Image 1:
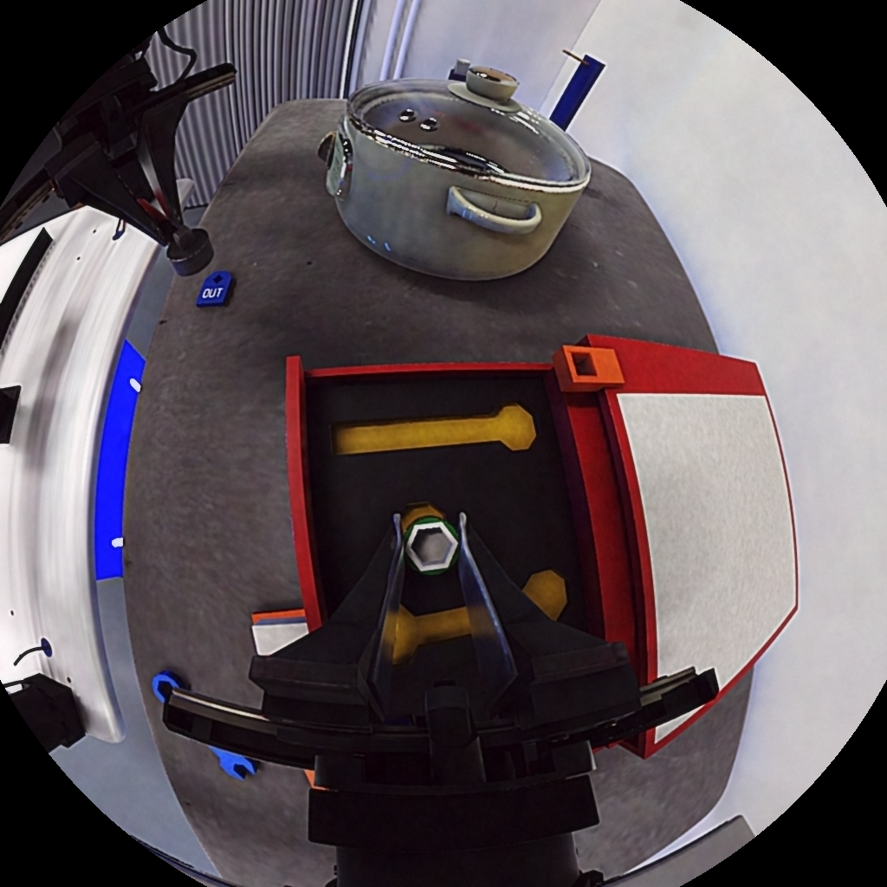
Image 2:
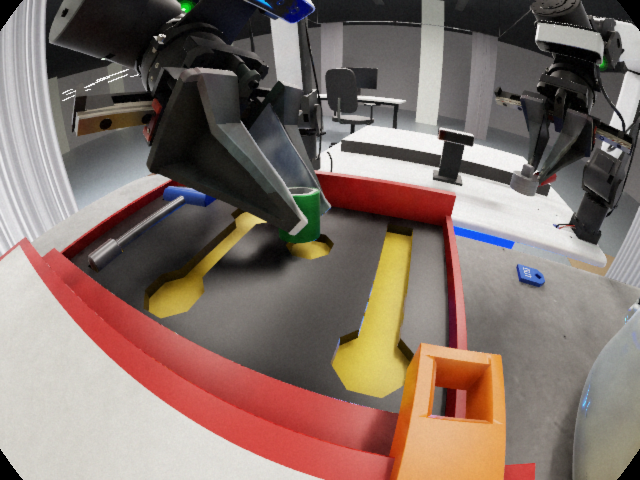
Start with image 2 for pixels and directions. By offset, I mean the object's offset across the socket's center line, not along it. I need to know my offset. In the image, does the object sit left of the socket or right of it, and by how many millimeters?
Left of it, 5.4 mm

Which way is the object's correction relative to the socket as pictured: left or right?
Right

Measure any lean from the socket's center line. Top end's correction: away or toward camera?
toward

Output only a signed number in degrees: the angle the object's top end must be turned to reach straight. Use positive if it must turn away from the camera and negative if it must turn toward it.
-11

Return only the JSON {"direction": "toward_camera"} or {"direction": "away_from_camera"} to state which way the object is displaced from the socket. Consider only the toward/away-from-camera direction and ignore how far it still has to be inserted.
{"direction": "away_from_camera"}
